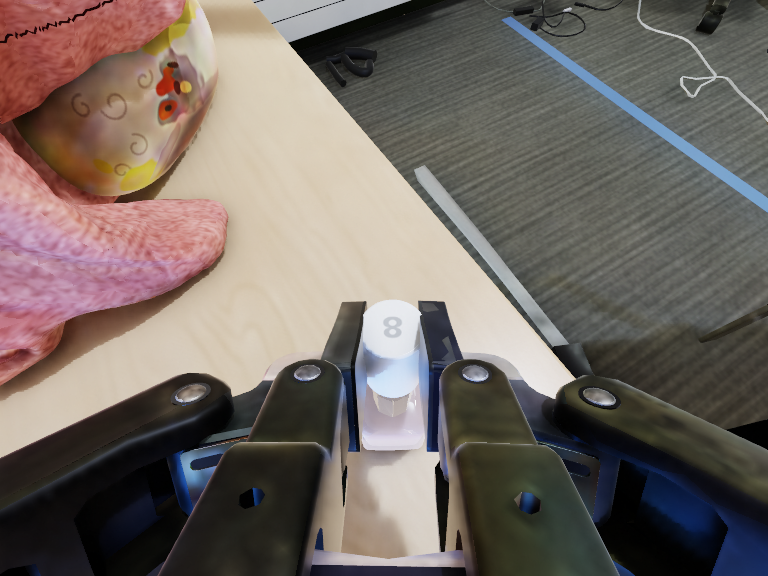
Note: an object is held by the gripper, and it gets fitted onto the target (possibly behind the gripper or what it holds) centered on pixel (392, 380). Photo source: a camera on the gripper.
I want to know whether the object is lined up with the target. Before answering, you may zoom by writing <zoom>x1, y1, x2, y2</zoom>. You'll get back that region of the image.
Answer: <zoom>350, 310, 480, 440</zoom>
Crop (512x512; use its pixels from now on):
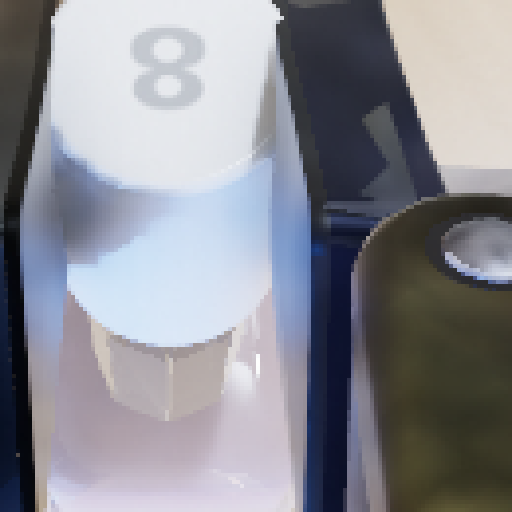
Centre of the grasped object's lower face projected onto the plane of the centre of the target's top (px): (168, 250)

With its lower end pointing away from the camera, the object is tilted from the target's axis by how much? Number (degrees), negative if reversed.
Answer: -5

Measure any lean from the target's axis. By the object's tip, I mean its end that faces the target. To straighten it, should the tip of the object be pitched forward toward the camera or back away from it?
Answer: The tip should be pitched back away from the camera.
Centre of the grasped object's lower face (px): (169, 235)
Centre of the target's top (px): (168, 277)

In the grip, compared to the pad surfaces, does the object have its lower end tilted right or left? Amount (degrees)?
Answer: 0°
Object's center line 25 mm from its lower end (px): (167, 86)

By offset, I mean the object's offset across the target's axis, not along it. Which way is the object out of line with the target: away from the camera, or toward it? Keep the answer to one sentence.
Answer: It is out of line away from the camera.
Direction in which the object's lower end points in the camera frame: [0.02, 0.56, 0.83]
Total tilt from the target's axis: 5°
